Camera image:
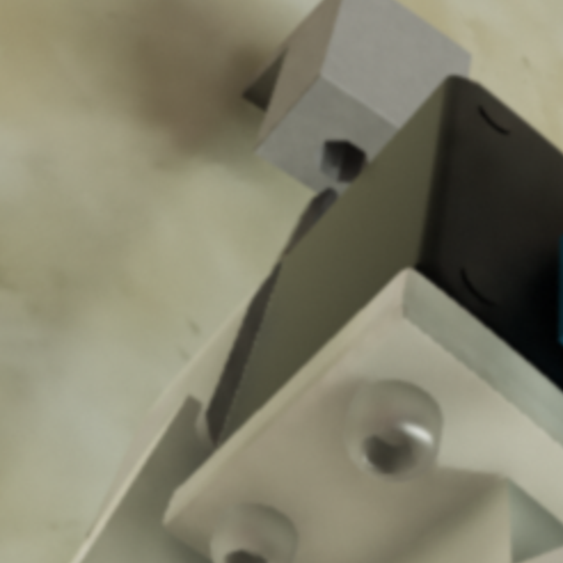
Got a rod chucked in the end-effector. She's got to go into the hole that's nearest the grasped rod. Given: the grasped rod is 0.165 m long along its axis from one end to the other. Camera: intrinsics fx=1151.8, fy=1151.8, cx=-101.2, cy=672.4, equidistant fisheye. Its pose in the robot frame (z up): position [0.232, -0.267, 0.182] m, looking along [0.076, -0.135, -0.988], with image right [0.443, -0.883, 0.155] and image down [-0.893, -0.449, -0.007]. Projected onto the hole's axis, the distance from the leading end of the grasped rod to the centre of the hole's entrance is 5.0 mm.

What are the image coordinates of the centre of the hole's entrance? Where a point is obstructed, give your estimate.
[342, 161]
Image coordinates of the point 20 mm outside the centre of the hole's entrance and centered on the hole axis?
[319, 244]
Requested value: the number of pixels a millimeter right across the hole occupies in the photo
6.4
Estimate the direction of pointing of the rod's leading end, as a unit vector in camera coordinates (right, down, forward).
[0.51, -0.86, 0.05]
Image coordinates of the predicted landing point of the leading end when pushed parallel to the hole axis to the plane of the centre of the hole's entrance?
[338, 171]
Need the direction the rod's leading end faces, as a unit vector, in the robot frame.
[1.00, -0.07, 0.04]
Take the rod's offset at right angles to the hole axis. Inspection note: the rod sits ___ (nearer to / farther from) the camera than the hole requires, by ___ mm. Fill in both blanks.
Farther from, 2.3 mm
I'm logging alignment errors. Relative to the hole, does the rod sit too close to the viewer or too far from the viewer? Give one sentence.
It sits too far from the viewer.
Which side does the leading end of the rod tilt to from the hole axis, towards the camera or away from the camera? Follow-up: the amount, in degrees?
towards, 13 degrees
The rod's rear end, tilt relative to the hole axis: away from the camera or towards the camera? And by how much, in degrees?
away, 13 degrees
